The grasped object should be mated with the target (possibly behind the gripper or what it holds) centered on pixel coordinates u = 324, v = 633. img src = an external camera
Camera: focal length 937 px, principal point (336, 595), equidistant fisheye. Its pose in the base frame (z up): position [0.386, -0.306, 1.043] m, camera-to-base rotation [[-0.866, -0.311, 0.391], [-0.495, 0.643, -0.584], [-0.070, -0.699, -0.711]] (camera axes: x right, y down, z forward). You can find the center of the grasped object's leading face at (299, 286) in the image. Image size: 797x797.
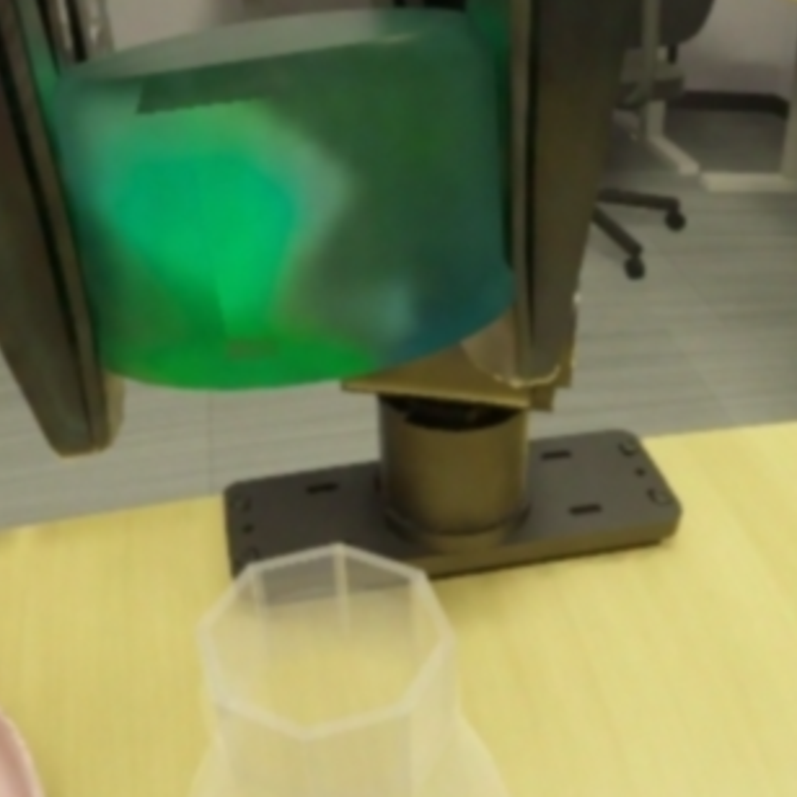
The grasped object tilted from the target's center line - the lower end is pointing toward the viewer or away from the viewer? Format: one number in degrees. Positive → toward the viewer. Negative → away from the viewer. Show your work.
Lower end at (299, 286)
10 mm back along its center line: (279, 155)
If it were straight, that would be at (285, 158)
The difference has a component of 4.3 px away from the viewer
At about 4.49 px/mm, that's 4.3 / 4.49 = 1.0 mm
Its top leans asin(1.0 / 10) = 6° that way, so its lower end points toward the viewer
=> 6
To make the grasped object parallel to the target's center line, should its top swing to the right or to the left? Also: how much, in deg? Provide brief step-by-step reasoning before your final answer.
Lower end at (299, 286)
10 mm back along its center line: (279, 155)
If it were straight, that would be at (285, 158)
The difference has a component of 6.2 px to the left
At about 14.8 px/mm, that's 6.2 / 14.8 = 0.4 mm
Its top leans asin(0.4 / 10) = 2° that way, so its lower end points to the right
=> right, 2°
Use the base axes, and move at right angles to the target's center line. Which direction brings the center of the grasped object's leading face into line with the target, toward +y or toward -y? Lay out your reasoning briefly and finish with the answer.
Move to the right ≈ -1.1 mm, along [-0.82, -0.57, 0.00]
Move away from the viewer ≈ -2.2 mm, along [0.57, -0.82, 0.00]
y: -1.1 × -0.57 + -2.2 × -0.82 = 2.4 mm
=> +y
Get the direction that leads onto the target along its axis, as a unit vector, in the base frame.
[0.00, 0.00, -1.00]
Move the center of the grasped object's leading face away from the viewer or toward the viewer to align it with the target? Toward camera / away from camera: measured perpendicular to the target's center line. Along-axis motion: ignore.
toward
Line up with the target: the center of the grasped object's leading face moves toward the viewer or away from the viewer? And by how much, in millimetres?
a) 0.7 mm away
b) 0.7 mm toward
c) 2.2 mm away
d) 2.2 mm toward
d
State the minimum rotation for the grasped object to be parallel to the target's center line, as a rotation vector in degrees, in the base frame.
[-3, -5, 0]
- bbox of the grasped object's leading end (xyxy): [83, 218, 519, 390]
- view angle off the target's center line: 42°
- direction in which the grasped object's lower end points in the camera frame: [0.12, 0.76, 0.64]
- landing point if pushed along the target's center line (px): (333, 615)
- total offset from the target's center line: 2.4 mm
